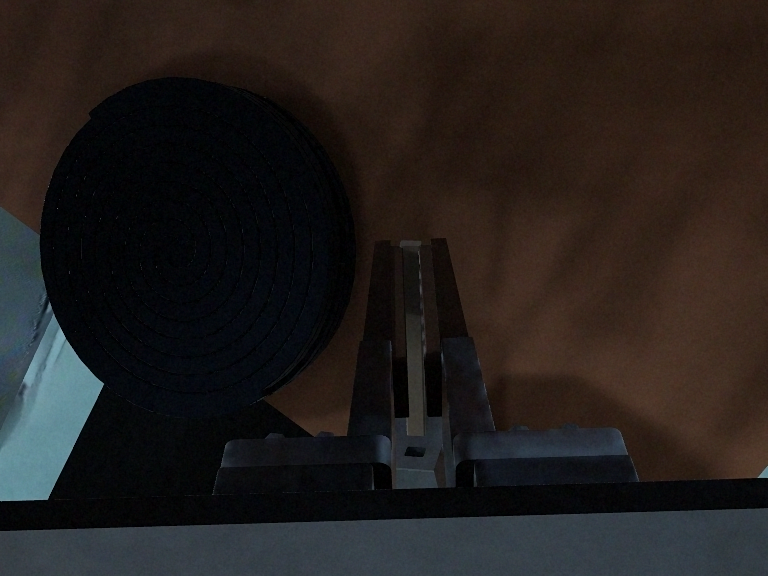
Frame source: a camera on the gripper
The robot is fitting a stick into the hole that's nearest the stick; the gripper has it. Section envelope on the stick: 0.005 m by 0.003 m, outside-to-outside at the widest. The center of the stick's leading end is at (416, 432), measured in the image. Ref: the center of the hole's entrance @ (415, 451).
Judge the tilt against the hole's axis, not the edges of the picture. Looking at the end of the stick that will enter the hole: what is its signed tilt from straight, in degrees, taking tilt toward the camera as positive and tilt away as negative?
3.9°
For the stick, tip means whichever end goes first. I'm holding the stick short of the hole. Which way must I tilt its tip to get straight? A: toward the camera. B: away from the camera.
B
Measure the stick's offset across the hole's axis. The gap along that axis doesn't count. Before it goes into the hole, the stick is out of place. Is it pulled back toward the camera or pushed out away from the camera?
Pulled back
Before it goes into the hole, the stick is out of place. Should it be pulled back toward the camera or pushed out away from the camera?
Pushed out
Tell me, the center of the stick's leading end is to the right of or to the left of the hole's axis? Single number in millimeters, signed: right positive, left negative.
1.7
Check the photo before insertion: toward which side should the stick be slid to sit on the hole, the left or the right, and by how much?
The left, 1.7 mm
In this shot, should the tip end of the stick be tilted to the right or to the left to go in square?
It should be tilted to the right.
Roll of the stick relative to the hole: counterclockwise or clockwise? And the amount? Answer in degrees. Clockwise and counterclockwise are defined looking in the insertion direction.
10.0° counterclockwise
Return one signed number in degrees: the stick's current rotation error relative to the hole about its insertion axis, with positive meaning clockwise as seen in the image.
-10.0
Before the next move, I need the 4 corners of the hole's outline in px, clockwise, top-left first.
(407, 446), (426, 447), (423, 457), (403, 455)
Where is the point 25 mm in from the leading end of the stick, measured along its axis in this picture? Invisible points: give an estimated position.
(414, 354)
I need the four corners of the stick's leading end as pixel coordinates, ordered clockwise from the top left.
(408, 428), (426, 429), (425, 436), (406, 435)
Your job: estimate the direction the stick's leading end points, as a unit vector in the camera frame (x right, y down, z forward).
[0.04, 0.89, 0.46]
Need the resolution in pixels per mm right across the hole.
3.6
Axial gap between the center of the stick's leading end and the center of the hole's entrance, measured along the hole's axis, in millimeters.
9.0 mm
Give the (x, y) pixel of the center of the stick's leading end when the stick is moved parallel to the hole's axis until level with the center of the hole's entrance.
(422, 456)
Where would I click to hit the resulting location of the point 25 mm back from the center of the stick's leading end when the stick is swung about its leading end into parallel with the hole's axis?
(398, 360)
